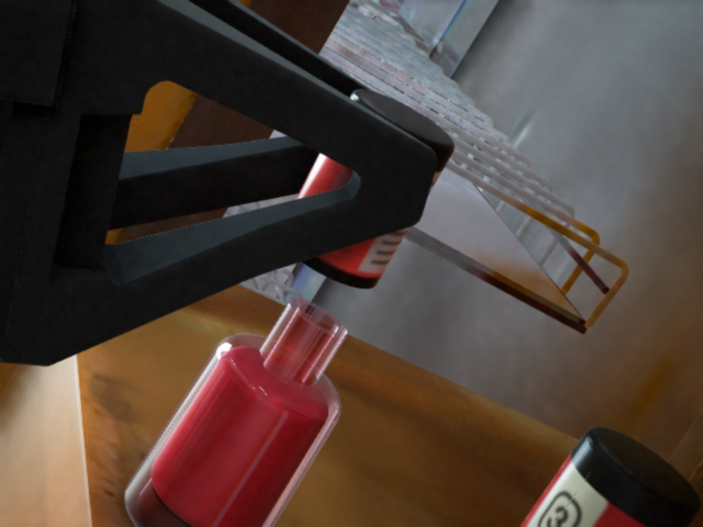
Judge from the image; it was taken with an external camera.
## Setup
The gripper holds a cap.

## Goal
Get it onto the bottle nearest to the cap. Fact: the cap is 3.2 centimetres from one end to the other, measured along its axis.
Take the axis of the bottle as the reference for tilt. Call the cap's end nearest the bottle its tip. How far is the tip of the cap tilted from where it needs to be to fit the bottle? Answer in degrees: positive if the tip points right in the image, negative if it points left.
+3°
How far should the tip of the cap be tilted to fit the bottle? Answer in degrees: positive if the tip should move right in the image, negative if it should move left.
-3°
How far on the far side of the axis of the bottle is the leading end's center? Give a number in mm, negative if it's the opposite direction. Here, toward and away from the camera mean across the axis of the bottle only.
+5.0
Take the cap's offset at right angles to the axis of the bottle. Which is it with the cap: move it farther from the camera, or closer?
Move it closer to the camera, 5.0 mm.
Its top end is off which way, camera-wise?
Toward the camera.
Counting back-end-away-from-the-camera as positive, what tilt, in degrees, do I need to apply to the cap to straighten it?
3 degrees
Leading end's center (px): (327, 257)
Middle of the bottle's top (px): (318, 317)
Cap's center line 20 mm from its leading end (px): (376, 170)
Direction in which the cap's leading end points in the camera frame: [-0.47, 0.83, 0.30]
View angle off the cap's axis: 72°
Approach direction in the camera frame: [-0.51, 0.82, 0.26]
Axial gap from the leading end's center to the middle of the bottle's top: 9.7 mm
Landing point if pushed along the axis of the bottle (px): (302, 298)
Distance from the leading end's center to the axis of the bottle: 6.8 mm
